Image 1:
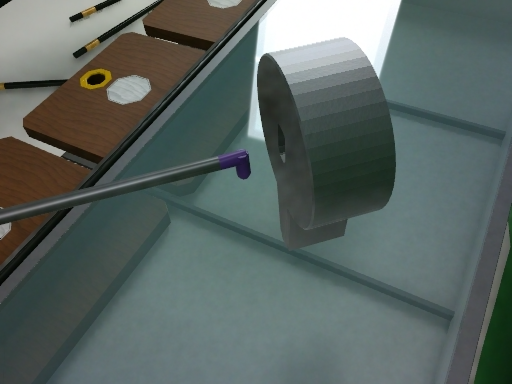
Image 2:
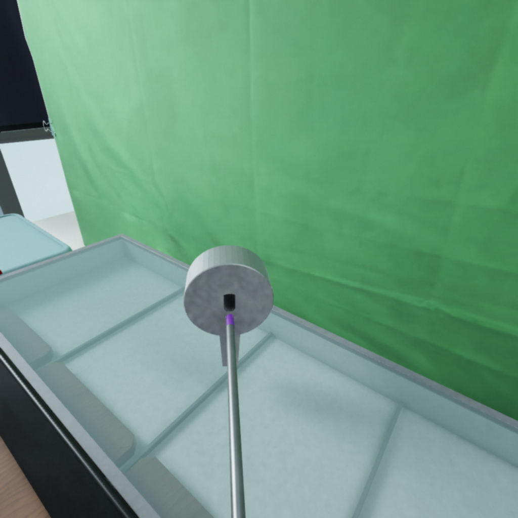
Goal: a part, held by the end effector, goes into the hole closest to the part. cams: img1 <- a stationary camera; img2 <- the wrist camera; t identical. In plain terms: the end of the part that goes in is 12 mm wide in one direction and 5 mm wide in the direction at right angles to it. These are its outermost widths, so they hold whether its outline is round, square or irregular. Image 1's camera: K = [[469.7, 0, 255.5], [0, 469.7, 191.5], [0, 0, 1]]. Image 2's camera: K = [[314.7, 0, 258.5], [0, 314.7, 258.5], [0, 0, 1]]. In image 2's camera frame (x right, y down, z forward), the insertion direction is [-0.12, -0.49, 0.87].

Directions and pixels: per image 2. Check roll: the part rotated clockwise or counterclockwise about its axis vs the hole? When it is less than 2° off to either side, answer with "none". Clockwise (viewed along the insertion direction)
counterclockwise

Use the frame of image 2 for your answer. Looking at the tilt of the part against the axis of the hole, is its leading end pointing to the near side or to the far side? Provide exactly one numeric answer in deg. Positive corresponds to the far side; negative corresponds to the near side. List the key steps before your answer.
Leading end at x=230, y=320
50 mm back along its center line: x=233, y=382
If it were straight, that would be at x=234, y=382
The difference has a component of 0.5 px to the far side
At about 1.28 px/mm, that's 0.5 / 1.28 = 0.4 mm
Its back end leans asin(0.4 / 50) = 0° that way
So: 0

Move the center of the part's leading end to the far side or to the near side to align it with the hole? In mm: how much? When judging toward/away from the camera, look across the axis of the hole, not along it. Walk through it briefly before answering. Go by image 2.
Image 2: leading end at x=230, y=320, hole at x=229, y=302
Image 1: leading end at x=249, y=163, hole at x=281, y=144
Let g be the gap along the axis, d the offset away from image 2's camera, and s the offset to the right in image 2
s ≈ -0.2 mm
In image 2 it looks 11.7 mm out along the axis: 0.6 g + 0.8 d = 11.7
In image 1 it looks 12.7 mm out along the axis: 0.98 g + 0.15 d - 0.15 s = 12.7
Solving: g = 12.1 mm, d = 5.6 mm
So: near side, 5.6 mm

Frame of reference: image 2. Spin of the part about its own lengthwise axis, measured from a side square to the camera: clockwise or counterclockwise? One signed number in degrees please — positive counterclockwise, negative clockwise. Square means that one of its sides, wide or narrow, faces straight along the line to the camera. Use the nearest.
+4
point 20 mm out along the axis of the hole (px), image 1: x=226, y=158
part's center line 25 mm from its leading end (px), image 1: x=180, y=180
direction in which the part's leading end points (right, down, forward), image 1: [0.96, -0.25, 0.12]
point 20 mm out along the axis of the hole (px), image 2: x=230, y=321
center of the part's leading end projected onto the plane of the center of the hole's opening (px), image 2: x=229, y=309
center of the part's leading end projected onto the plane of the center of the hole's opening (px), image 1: x=281, y=154
